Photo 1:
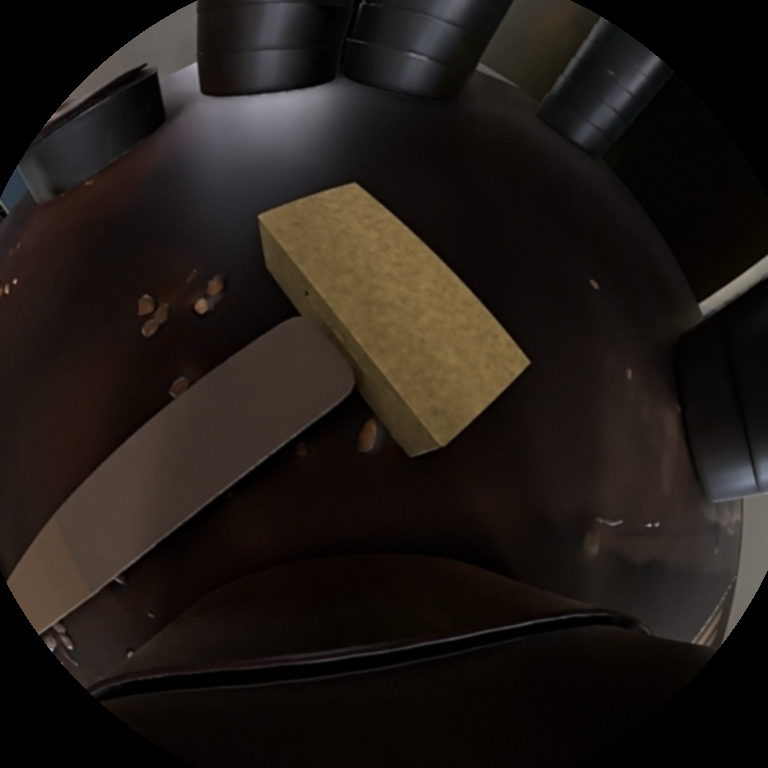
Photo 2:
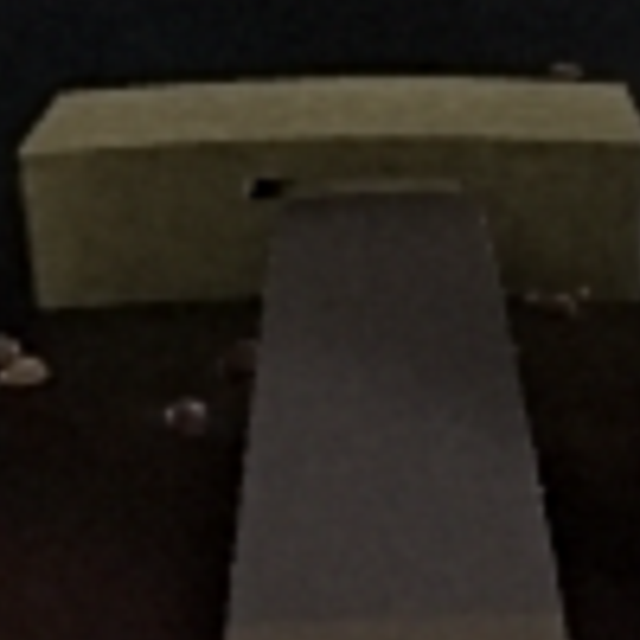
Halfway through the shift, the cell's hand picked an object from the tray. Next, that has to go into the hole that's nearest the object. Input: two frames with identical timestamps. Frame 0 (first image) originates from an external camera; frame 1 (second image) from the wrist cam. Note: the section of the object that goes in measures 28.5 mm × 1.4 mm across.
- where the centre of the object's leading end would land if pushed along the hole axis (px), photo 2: (378, 191)
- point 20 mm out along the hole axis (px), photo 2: (352, 227)
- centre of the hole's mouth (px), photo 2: (355, 187)
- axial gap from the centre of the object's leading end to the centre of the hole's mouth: 2.4 mm
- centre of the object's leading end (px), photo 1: (333, 343)

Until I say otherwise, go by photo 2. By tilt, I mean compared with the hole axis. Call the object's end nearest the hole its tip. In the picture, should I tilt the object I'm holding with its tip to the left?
No

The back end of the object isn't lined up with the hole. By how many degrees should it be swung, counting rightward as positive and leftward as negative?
-2°

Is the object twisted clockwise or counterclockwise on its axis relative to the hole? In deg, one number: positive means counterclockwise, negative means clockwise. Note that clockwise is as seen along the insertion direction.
2

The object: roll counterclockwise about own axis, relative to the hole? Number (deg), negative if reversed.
2
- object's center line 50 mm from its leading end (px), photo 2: (383, 332)
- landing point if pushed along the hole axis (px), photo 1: (340, 339)
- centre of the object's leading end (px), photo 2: (378, 195)
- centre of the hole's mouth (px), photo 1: (334, 330)
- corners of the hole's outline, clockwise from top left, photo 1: (305, 289), (368, 370), (366, 374), (305, 296)

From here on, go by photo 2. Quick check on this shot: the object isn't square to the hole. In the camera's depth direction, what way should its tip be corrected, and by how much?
Away from the camera, 4°

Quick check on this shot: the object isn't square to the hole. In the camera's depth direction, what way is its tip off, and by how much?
Toward the camera, 4°

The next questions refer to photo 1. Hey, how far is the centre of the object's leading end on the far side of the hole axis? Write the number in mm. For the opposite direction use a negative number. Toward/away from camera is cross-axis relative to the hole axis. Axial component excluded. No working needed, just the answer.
-0.7
